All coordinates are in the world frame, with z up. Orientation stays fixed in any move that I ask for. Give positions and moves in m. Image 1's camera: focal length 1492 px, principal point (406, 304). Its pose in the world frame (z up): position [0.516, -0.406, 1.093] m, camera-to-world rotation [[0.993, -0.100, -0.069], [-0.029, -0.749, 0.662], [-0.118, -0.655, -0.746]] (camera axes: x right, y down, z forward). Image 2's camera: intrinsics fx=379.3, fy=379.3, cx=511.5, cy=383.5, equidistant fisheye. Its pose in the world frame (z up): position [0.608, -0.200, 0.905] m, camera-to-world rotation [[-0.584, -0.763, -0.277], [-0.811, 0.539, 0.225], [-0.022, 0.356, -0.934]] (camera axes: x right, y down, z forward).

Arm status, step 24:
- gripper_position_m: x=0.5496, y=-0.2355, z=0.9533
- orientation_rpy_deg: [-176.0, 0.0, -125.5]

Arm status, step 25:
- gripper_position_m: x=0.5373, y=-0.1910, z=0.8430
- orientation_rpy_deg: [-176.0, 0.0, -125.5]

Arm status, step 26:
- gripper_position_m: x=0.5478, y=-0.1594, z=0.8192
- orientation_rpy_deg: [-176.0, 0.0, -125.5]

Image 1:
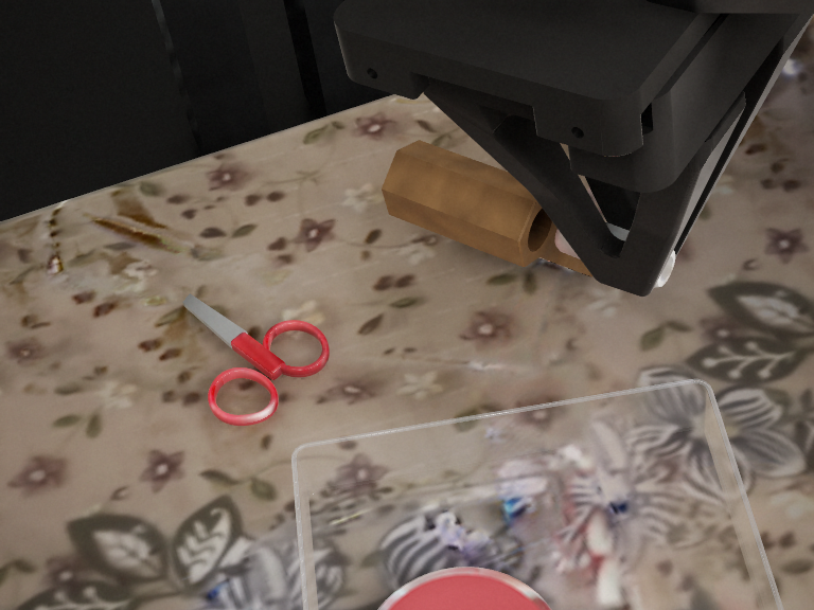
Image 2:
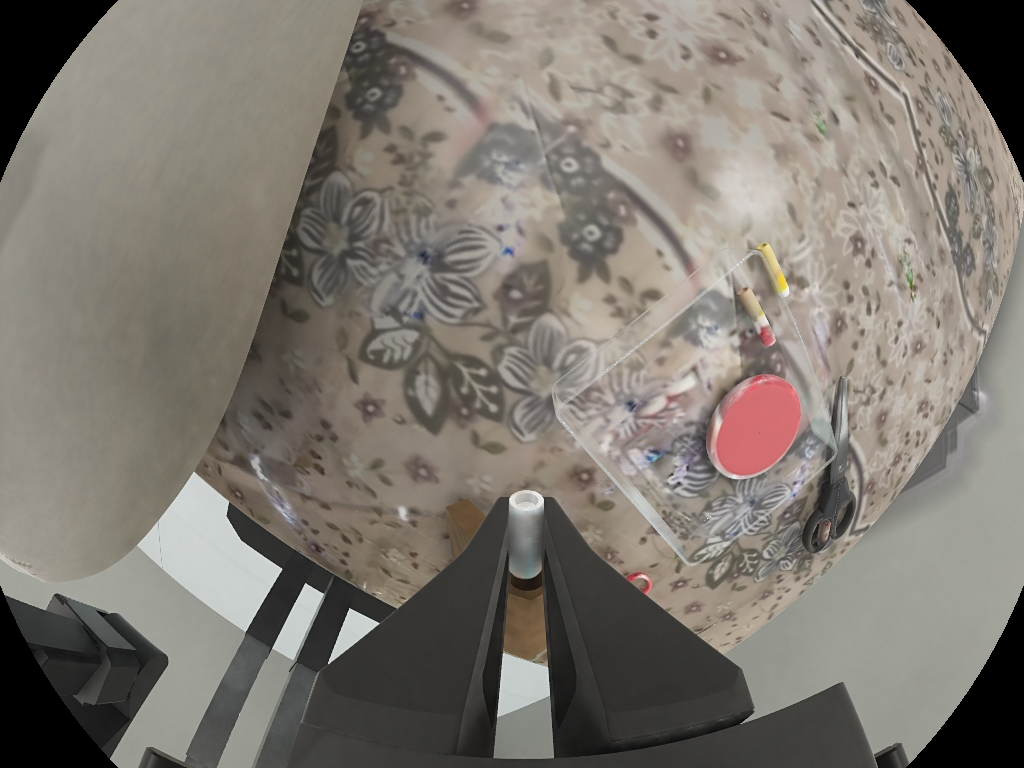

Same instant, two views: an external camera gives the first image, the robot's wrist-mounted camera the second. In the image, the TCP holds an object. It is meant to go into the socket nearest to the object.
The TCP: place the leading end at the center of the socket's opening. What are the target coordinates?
x=0.5421, y=-0.1563, z=0.8172
